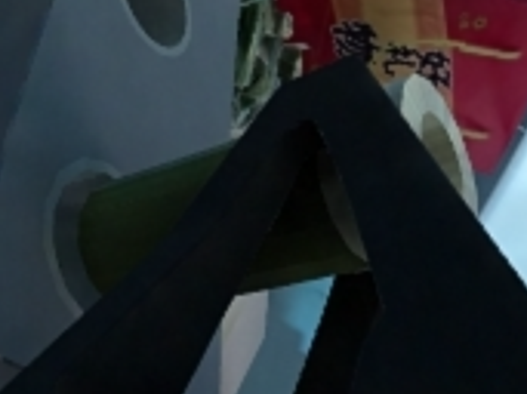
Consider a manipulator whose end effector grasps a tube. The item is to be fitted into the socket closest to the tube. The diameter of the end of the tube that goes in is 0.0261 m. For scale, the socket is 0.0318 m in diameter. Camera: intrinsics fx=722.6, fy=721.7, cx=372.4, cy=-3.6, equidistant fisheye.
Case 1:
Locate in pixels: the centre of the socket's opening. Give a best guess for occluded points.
[108, 249]
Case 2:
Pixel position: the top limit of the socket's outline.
[89, 169]
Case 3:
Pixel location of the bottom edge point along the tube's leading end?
[147, 313]
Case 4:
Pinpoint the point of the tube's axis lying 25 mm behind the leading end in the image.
[231, 220]
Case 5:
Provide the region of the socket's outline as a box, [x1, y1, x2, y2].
[53, 170, 156, 330]
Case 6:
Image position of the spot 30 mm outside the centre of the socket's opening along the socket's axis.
[242, 219]
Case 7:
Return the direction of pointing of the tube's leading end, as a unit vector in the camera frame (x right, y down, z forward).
[-0.87, 0.36, 0.32]
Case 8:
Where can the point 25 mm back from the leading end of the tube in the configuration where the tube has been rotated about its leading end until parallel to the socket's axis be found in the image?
[242, 221]
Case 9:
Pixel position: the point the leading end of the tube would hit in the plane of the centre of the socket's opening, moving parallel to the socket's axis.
[108, 251]
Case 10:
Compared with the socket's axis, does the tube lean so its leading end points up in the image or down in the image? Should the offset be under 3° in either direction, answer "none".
none
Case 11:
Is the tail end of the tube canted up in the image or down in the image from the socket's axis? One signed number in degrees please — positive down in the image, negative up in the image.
-1.1
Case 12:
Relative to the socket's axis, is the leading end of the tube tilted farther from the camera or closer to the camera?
Farther
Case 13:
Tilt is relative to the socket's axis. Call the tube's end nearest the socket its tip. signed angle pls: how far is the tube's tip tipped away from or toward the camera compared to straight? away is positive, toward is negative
+7.9°
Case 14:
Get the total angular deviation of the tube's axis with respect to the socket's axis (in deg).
8.0
